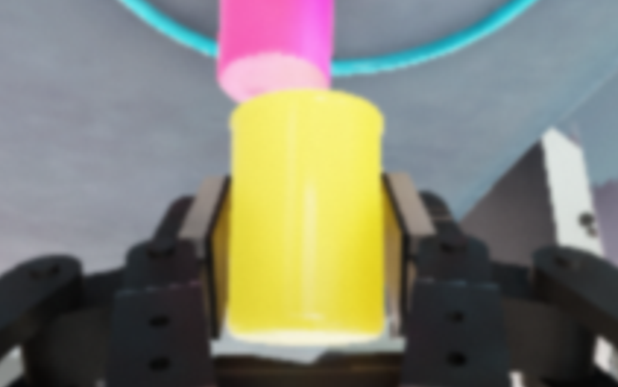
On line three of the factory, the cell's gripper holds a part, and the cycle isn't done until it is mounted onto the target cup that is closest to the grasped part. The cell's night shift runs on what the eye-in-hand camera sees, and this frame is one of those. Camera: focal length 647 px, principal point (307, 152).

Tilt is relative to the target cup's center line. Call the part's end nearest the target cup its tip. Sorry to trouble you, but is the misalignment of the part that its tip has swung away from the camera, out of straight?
No
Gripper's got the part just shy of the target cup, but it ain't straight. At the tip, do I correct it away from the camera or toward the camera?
Away
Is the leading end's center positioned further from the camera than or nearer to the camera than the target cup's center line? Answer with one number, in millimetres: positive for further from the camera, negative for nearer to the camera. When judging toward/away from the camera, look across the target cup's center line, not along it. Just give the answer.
1
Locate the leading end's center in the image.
(306, 122)
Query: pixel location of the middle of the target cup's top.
(274, 86)
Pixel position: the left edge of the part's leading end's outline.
(230, 121)
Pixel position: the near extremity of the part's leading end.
(309, 88)
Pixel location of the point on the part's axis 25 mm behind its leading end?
(306, 221)
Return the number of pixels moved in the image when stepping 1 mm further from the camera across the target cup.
2.1
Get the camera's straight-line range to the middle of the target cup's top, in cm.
16.3 cm
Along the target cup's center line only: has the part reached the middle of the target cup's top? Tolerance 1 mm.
no
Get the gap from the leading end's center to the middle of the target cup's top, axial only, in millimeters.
9
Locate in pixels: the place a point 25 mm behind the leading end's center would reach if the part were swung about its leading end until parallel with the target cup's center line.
(305, 219)
